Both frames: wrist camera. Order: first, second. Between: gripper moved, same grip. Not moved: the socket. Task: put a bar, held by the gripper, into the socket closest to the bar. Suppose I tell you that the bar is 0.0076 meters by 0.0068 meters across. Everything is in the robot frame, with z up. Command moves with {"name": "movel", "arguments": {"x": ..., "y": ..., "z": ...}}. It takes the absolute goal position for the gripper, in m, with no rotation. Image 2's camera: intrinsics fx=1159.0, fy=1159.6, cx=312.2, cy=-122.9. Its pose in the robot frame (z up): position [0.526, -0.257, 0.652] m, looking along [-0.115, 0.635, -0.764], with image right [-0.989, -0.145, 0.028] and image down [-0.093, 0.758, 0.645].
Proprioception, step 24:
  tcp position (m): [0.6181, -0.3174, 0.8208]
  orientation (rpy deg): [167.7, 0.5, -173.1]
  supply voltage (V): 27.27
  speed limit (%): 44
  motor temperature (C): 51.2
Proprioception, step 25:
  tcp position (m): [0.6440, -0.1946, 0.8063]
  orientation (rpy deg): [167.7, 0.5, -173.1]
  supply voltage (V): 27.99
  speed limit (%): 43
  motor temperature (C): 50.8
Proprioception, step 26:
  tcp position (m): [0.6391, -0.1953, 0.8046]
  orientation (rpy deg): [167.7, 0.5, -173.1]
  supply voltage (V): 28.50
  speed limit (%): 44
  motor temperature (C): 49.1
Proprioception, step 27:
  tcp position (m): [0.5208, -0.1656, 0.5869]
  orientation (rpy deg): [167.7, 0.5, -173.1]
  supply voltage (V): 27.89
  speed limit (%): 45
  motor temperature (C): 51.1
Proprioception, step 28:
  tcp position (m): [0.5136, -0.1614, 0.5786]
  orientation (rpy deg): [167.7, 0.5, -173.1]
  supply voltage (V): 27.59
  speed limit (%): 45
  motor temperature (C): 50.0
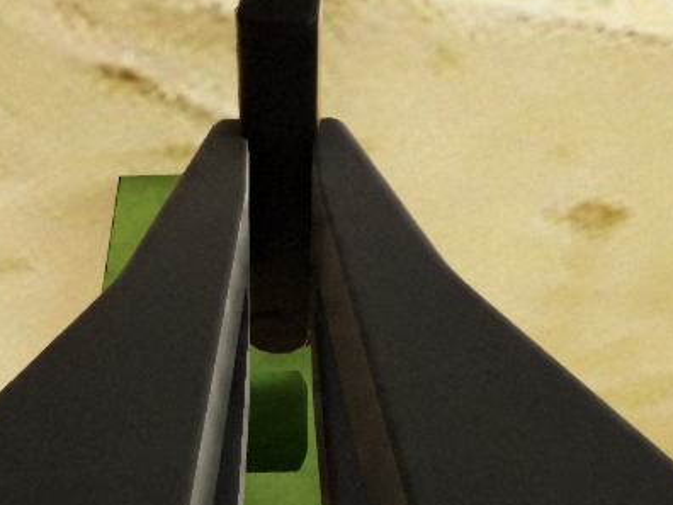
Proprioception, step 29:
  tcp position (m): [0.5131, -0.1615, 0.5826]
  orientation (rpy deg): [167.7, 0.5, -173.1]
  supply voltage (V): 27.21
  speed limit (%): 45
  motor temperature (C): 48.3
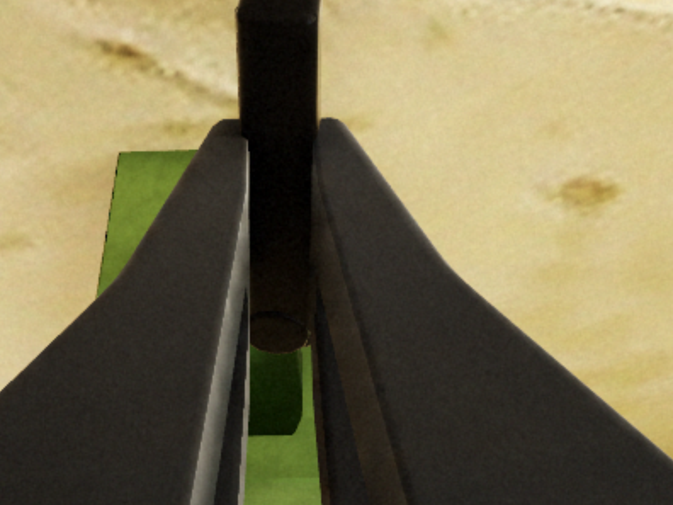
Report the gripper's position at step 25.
[0.6440, -0.1946, 0.8063]

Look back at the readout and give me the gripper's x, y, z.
[0.5131, -0.1615, 0.5826]
